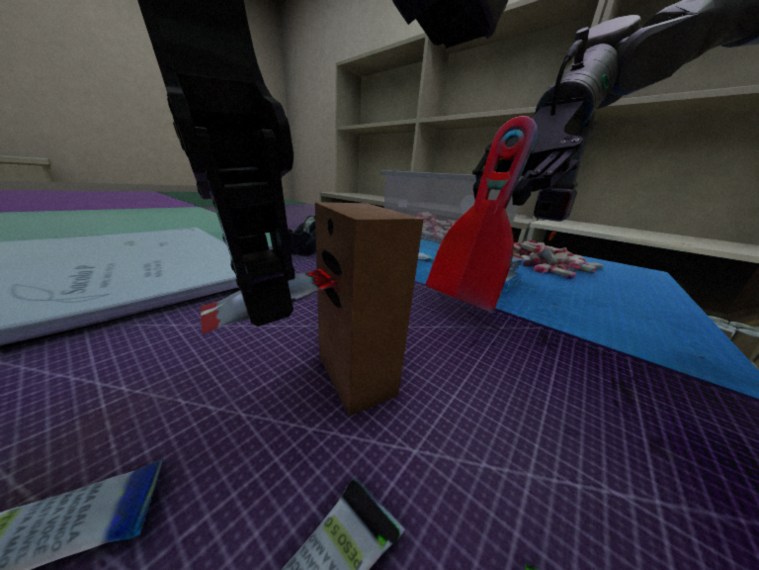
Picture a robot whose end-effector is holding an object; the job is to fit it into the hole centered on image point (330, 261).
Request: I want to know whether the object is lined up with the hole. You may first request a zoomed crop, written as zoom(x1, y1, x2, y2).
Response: zoom(150, 180, 380, 410)
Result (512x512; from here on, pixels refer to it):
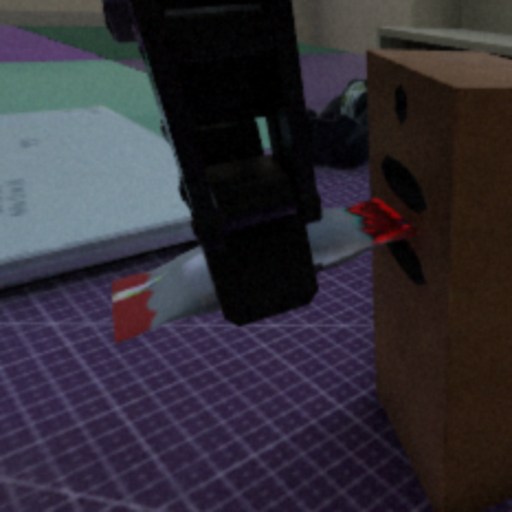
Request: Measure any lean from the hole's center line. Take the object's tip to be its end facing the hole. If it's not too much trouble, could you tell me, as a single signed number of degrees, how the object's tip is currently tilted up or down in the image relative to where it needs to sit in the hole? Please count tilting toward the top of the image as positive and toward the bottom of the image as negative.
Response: +12°
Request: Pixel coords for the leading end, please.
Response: (396,213)
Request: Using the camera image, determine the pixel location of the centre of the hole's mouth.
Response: (401,182)
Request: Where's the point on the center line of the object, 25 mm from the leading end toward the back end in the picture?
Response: (298,247)
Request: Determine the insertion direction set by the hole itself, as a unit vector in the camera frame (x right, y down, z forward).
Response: [0.87, -0.14, 0.47]
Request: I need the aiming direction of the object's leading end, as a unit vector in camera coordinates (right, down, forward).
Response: [0.83, -0.33, 0.45]
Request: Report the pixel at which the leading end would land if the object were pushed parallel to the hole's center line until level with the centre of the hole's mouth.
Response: (401,213)
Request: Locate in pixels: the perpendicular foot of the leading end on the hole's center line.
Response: (396,182)
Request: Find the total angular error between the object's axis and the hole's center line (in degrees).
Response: 12
